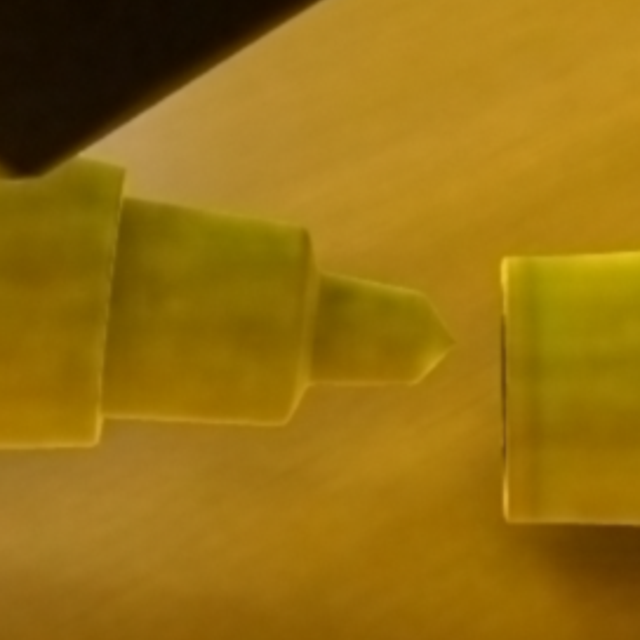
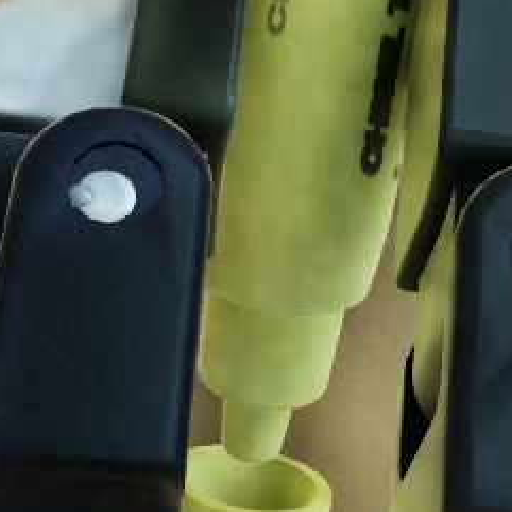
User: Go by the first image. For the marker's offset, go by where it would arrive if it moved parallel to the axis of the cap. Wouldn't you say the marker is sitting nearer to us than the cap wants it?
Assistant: Yes
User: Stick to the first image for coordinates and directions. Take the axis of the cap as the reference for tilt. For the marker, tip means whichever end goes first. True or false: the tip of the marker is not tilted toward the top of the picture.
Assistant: True
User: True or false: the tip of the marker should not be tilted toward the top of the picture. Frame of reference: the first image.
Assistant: False
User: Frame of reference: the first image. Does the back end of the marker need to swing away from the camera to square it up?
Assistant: Yes
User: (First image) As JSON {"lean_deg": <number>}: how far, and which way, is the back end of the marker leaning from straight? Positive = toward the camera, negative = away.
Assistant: {"lean_deg": 6}
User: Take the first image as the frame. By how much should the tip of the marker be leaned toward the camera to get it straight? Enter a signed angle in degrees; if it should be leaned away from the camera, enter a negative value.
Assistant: 6°
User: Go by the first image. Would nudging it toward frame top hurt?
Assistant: Yes
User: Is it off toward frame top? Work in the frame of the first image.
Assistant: Yes
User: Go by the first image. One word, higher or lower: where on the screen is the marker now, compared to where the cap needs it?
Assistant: higher
